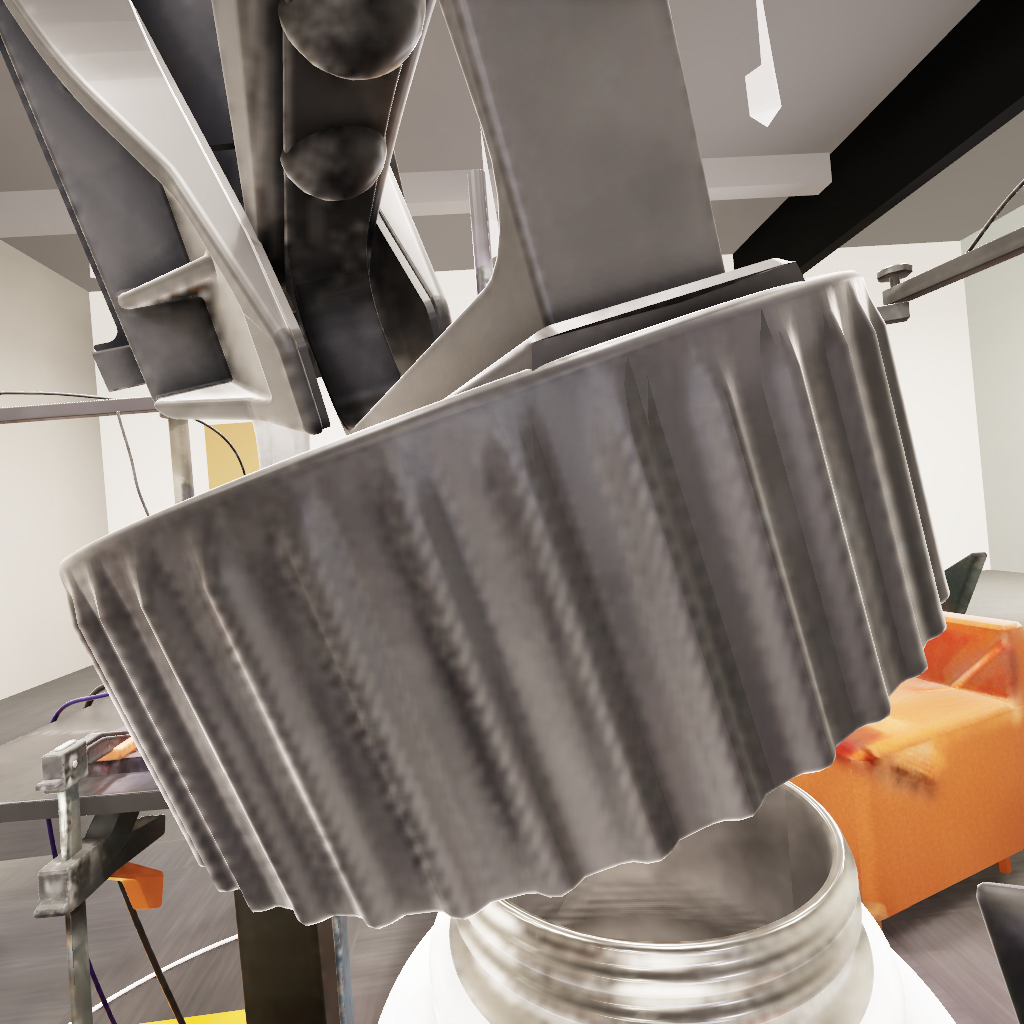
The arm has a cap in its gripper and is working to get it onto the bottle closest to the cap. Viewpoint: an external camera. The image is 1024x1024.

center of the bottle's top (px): (638, 814)
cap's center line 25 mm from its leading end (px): (461, 405)
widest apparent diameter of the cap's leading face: 794 px
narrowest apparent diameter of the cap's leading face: 328 px
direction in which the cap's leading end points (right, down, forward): [0.34, 0.93, 0.12]
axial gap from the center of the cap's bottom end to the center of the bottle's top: 35.4 mm
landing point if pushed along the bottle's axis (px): (573, 981)
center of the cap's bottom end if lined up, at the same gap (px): (620, 588)
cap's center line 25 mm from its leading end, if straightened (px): (528, 395)
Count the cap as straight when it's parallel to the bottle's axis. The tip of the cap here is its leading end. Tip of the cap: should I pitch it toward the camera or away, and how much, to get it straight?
Toward, 10°
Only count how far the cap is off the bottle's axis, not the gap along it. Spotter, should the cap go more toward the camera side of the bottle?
No
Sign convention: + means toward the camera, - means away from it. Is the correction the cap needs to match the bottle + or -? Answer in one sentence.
The correction is -.
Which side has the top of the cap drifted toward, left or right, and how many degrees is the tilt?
Left, 15°
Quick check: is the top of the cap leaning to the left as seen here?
Yes.
